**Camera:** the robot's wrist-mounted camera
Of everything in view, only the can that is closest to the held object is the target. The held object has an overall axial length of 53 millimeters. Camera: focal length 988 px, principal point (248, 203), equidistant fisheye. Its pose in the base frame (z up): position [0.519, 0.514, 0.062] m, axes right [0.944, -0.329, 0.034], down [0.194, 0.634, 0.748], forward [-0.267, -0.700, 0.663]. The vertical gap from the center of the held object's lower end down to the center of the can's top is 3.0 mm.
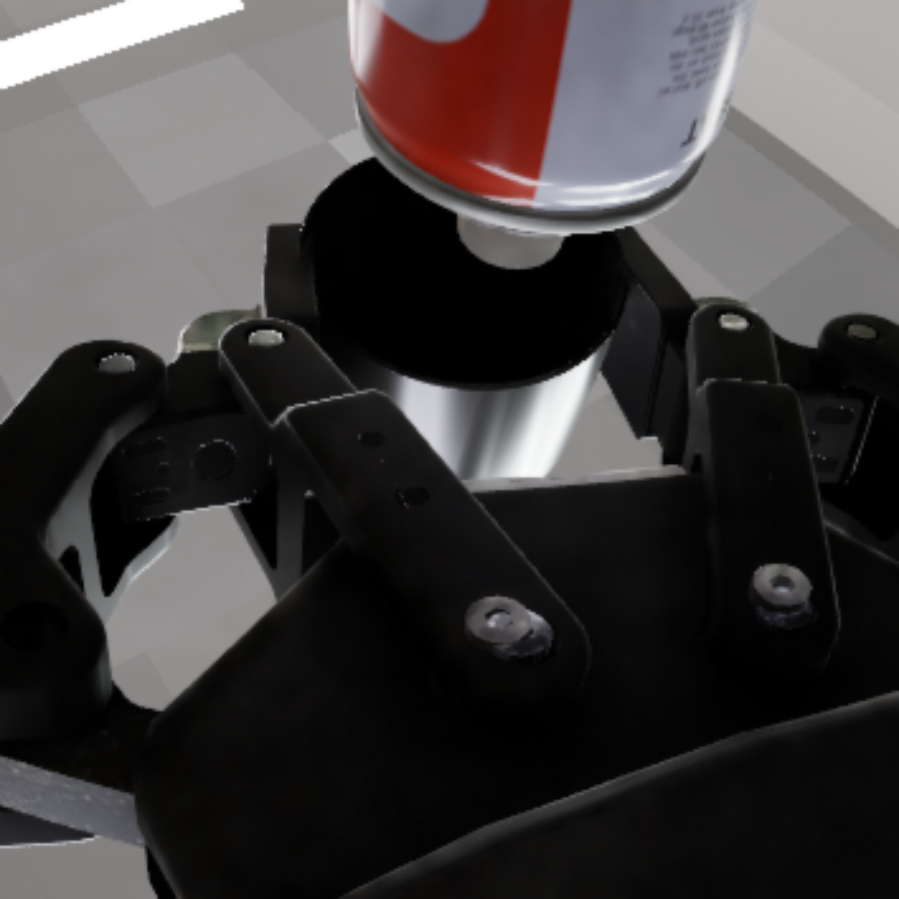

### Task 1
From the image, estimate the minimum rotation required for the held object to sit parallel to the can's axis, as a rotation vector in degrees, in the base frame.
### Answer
[-2, 1, 0]
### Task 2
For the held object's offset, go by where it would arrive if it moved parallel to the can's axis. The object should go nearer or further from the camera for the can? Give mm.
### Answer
Further, 2.5 mm.
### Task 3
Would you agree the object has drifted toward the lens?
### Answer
Yes
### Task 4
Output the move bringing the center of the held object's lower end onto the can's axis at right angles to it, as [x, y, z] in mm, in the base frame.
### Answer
[6.2, -2.7, 0.0]
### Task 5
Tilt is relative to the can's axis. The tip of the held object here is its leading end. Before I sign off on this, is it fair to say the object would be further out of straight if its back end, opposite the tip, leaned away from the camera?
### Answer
Yes
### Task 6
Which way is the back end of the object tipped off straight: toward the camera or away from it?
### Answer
The back end is tipped away from the camera.
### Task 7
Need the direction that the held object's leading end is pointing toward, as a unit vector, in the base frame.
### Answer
[0.02, 0.03, -1.00]
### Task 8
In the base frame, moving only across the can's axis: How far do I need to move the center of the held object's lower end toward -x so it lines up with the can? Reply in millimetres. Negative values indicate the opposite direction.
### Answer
-6.2
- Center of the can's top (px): (510, 233)
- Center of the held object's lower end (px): (466, 251)
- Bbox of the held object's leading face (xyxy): [298, 142, 629, 388]
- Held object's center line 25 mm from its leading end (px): (447, 350)
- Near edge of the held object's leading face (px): (437, 384)
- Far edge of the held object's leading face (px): (486, 146)
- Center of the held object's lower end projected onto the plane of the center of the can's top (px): (468, 237)
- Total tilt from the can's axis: 2.1°
